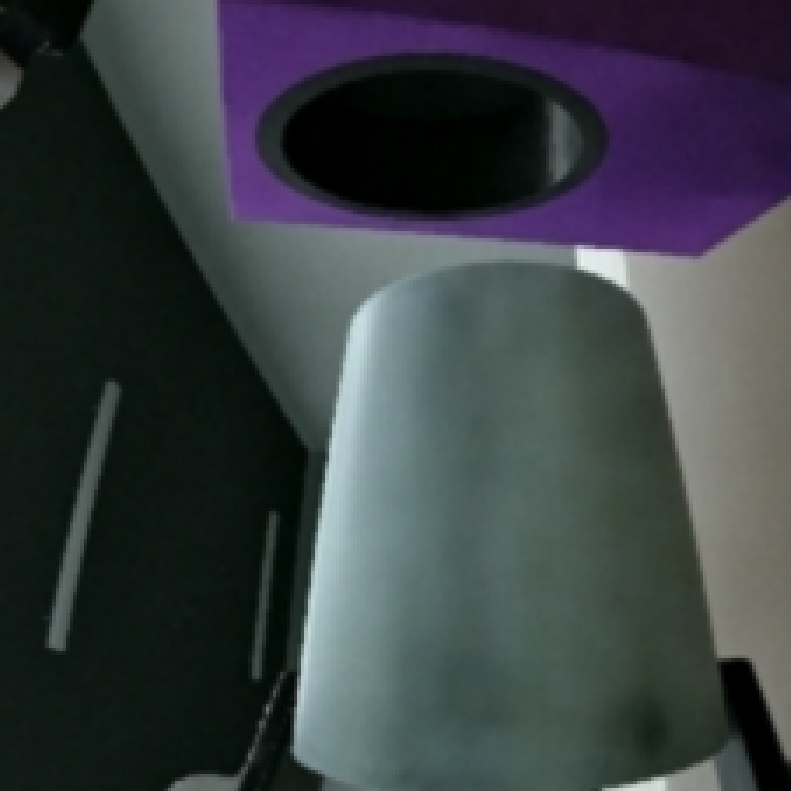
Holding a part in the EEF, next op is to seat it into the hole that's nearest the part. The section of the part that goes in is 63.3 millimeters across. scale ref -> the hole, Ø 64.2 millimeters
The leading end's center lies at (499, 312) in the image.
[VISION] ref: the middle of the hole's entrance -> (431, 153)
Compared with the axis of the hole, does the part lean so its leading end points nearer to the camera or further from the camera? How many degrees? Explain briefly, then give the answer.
If it were straight, the part would be seen about 74° from end-on
It's seen about 69° from end-on
Its rear end leans 74 - 69 = 5° nearer to the camera, so its leading end points further from the camera
So: 5° further
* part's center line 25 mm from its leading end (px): (502, 436)
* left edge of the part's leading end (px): (365, 313)
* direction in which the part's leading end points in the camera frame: [-0.02, -0.92, 0.39]
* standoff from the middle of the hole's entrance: 35.7 mm
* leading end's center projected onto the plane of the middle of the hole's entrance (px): (495, 151)
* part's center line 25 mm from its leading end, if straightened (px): (502, 438)
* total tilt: 6°
